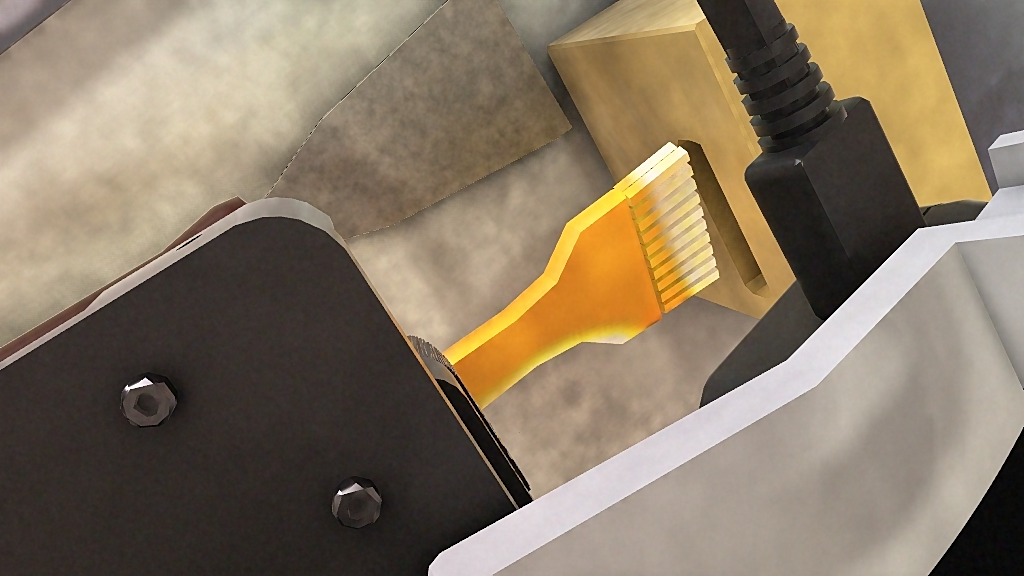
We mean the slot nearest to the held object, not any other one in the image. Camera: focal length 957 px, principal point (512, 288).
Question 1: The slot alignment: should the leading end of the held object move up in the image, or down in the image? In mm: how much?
Down, 4.7 mm

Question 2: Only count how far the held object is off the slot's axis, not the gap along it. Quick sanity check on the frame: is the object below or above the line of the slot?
Above

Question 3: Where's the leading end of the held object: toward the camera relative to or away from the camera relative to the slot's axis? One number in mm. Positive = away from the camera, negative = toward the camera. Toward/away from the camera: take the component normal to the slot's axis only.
0.4

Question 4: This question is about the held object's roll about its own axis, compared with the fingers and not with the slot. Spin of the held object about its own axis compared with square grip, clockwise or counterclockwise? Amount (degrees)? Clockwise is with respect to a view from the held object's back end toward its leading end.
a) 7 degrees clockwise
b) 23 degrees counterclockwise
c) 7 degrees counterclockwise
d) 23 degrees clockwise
d

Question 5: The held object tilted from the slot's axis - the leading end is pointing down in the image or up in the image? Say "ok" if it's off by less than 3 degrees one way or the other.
ok

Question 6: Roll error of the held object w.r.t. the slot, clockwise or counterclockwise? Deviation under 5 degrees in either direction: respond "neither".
Clockwise

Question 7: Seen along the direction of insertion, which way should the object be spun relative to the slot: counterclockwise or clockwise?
It should be spun counterclockwise.

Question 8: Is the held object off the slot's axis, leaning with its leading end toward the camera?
No
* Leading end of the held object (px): (694, 212)
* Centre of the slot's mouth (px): (724, 220)
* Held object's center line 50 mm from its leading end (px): (488, 363)
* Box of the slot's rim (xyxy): [677, 140, 773, 298]
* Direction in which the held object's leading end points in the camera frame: [0.79, -0.56, 0.25]
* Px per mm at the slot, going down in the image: 5.2
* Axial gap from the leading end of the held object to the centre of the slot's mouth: 3.8 mm
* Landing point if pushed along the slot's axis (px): (709, 201)
